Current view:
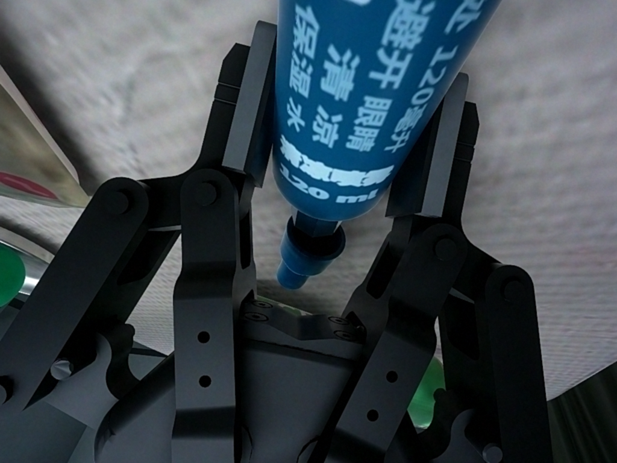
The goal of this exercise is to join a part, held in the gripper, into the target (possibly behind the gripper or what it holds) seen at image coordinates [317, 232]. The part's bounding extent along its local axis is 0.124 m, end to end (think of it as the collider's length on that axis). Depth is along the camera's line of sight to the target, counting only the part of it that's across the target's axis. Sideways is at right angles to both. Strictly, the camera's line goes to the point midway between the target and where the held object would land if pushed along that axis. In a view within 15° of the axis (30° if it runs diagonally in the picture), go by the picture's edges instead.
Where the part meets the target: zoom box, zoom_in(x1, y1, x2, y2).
zoom_in(200, 30, 490, 320)
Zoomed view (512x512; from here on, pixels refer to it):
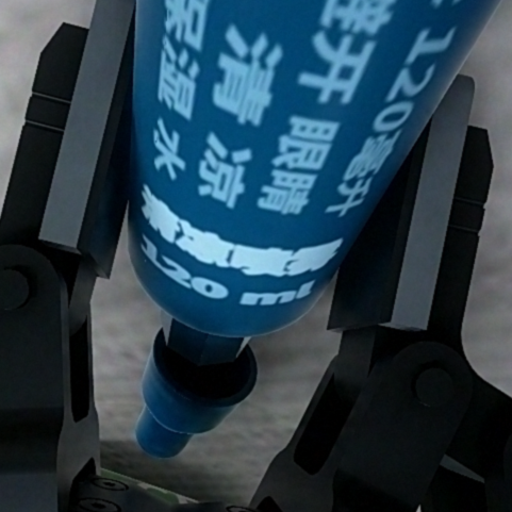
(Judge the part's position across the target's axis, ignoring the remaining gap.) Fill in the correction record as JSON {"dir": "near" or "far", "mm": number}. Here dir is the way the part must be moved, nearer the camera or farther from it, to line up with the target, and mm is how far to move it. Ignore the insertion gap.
{"dir": "near", "mm": 0.9}
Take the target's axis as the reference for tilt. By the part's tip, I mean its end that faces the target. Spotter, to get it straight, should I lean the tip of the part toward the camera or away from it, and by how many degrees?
Toward the camera, 9°
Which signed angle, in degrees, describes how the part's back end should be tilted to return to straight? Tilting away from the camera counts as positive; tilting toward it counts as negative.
+9°
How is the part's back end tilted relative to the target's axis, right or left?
Left
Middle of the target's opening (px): [207, 357]
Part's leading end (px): [205, 326]
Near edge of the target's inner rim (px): [188, 391]
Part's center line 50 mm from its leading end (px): [260, 145]
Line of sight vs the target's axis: 40°
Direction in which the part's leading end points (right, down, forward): [-0.14, 0.50, 0.85]
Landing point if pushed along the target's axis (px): [194, 347]
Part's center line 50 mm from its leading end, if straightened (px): [308, 139]
